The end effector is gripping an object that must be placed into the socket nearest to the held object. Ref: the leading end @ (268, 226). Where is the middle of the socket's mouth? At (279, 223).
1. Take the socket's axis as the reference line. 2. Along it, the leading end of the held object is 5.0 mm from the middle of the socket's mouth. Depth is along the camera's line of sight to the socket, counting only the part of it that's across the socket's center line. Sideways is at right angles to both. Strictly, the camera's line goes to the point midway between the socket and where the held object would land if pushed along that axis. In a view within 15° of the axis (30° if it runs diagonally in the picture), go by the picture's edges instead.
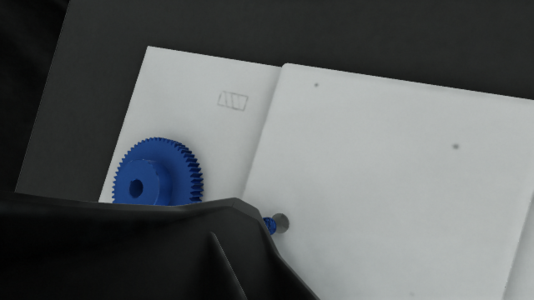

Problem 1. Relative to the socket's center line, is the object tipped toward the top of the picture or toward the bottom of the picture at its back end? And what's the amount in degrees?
Can't tell exactly from this view: probably between 18° up and 19° down. A closer look or another angle would help.
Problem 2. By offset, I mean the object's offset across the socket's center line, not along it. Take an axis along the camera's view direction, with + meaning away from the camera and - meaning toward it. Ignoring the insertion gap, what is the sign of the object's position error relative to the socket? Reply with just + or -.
+
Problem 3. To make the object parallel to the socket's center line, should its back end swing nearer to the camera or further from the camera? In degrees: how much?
Can't tell exactly from this view: somewhere between 20° nearer and 18° further. A closer look or another angle would help.
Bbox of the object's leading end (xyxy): [260, 217, 276, 235]
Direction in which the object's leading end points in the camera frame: [0.47, 0.14, 0.87]
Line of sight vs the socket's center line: 21°
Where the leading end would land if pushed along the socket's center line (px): (272, 224)
